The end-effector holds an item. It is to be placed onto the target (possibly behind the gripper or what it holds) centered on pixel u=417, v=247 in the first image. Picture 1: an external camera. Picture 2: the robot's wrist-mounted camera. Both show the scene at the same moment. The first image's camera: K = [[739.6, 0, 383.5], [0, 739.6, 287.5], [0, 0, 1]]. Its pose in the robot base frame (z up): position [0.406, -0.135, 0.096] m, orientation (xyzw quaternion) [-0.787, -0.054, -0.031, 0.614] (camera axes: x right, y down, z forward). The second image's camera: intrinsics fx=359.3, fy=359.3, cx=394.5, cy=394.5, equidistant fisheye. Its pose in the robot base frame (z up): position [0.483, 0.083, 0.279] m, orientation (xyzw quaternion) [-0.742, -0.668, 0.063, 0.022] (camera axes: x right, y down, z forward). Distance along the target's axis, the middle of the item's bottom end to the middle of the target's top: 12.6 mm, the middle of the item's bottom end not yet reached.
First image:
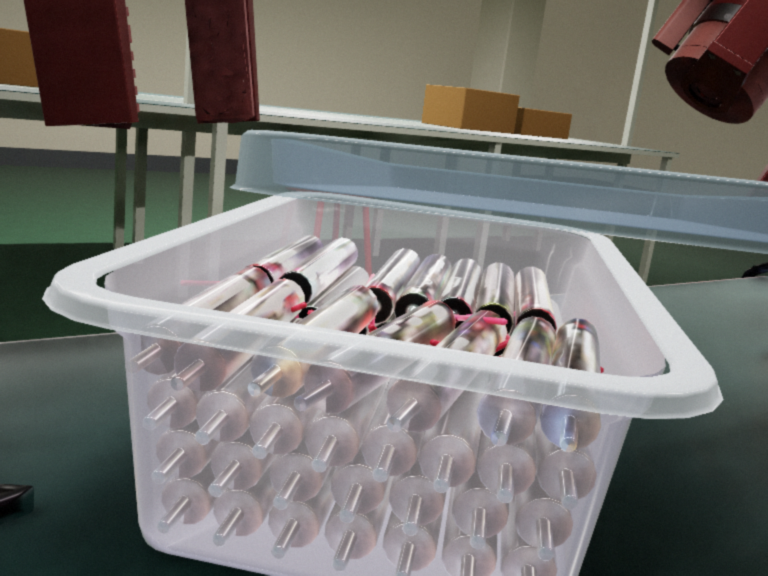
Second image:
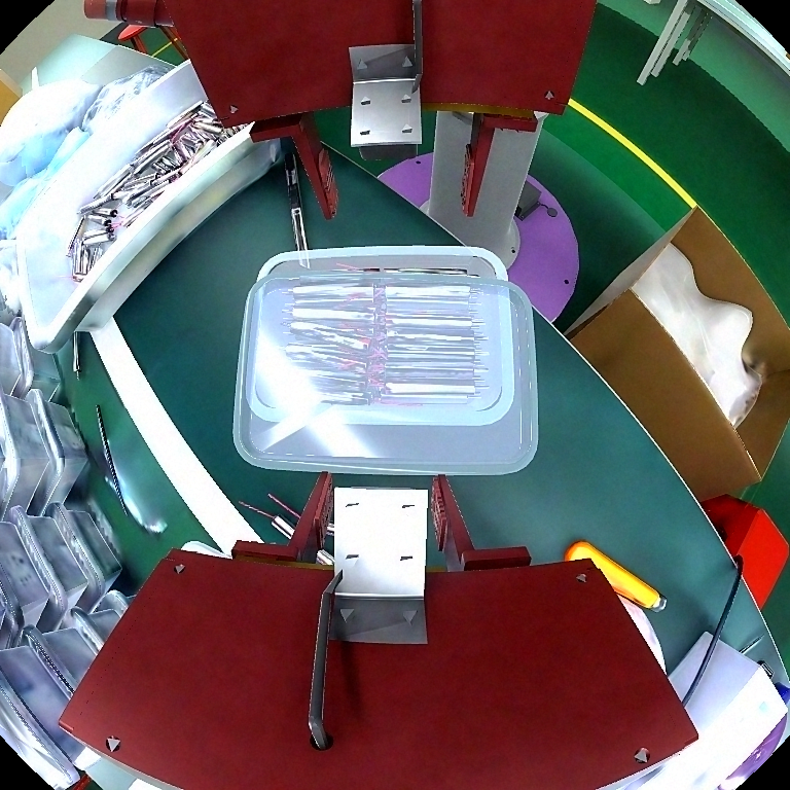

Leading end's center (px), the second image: (387, 370)

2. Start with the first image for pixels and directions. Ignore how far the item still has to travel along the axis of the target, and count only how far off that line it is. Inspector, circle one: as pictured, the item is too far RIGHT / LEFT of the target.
Right

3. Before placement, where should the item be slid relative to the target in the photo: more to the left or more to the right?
It should be slid more to the left.
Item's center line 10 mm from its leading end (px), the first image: (542, 176)
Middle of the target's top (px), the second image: (375, 327)
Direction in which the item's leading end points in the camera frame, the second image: [-0.03, 0.14, 0.99]

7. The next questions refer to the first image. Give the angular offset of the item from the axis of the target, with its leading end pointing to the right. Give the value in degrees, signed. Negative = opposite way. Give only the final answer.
1

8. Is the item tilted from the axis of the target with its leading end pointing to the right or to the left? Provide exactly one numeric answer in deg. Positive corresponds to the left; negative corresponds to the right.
-1

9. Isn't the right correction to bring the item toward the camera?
Yes

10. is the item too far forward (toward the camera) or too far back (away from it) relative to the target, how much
too far back, 9 mm

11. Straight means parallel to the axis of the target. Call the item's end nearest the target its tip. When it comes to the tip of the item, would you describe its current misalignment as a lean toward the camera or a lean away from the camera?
Toward

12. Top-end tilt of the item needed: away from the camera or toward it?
The top end needs tilting 6° toward the camera.

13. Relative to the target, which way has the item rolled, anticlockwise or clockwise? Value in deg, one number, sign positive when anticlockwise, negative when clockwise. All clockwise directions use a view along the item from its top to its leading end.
0
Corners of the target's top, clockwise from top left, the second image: (260, 254), (504, 247), (514, 423), (242, 418)
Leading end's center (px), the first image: (537, 212)
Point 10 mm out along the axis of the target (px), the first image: (422, 211)
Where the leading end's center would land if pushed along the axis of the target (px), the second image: (389, 374)
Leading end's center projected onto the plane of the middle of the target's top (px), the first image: (530, 257)
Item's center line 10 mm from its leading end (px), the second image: (387, 366)
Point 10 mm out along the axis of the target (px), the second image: (373, 322)

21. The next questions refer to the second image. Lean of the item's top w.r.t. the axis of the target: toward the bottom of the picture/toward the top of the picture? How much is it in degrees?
Up, 1°
